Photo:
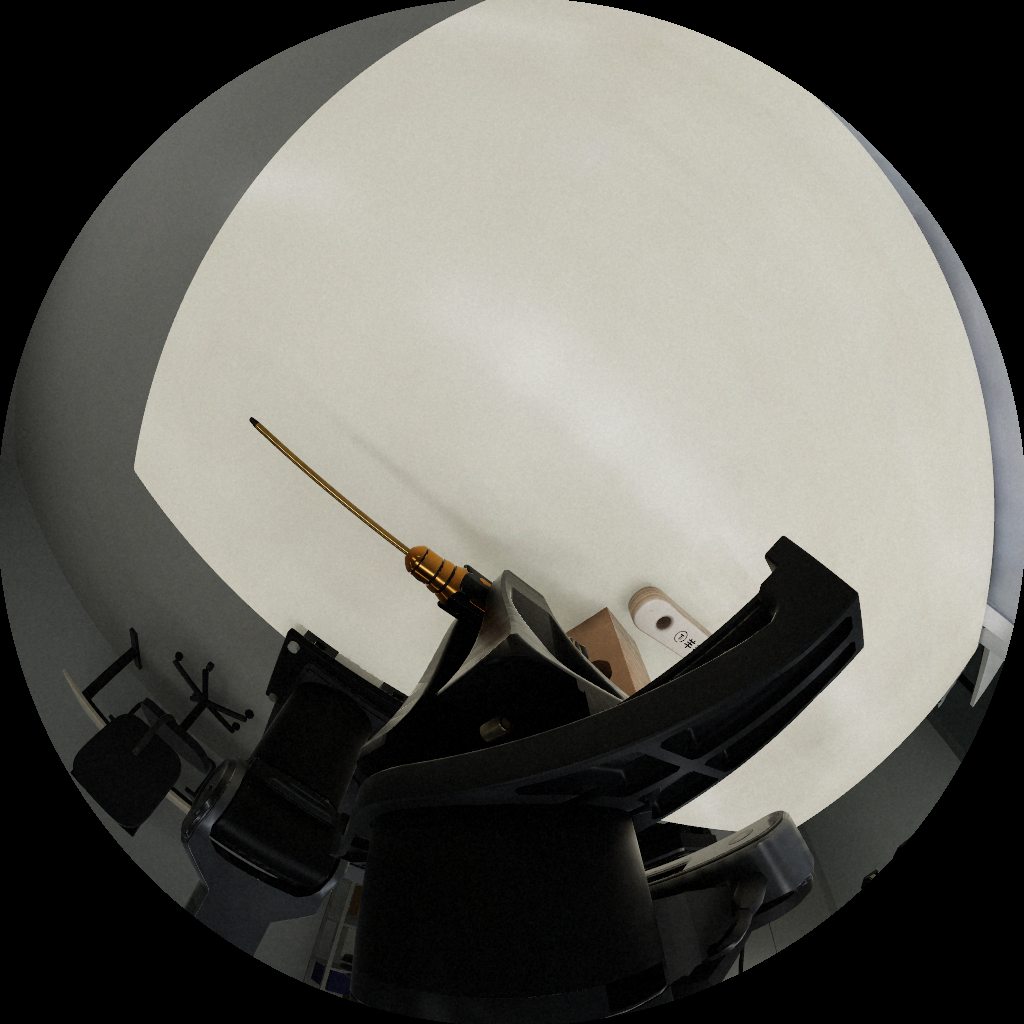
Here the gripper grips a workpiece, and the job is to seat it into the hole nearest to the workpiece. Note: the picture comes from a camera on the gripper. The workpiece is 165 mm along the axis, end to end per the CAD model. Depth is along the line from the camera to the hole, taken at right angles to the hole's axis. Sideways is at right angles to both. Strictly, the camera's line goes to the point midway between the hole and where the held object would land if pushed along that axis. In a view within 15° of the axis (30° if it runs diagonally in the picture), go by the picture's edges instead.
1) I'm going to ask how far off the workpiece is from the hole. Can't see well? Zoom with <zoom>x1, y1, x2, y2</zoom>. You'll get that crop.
<zoom>430, 500, 710, 780</zoom>
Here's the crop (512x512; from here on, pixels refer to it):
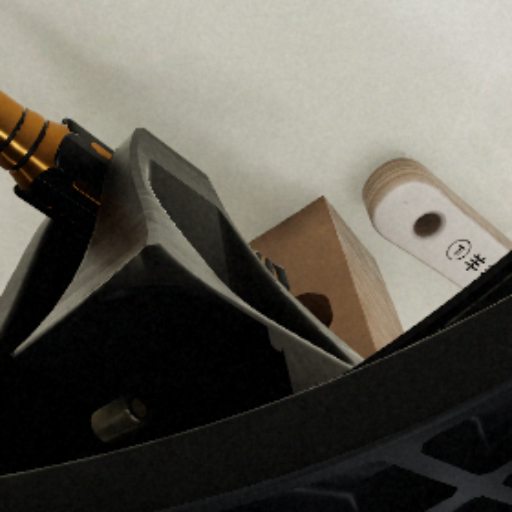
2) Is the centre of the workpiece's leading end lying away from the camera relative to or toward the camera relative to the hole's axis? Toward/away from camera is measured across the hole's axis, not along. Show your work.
Leading end at [261, 301], hole at [296, 326]
Gap along the axis ≈ 28.6 mm
Pushed straight in, it lands at [320, 358]
Its miss has a component of 39.8 px toward the camera
Scale that way ≈ 2.37 px/mm
Offset = 39.8 / 2.37 = 16.8 mm
So: Toward
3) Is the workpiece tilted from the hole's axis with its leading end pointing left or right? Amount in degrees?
Right, 10 deg
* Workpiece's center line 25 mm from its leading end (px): [187, 254]
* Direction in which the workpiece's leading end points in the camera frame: [0.74, 0.62, 0.26]
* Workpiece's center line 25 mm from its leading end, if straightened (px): [199, 239]
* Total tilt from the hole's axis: 10 deg
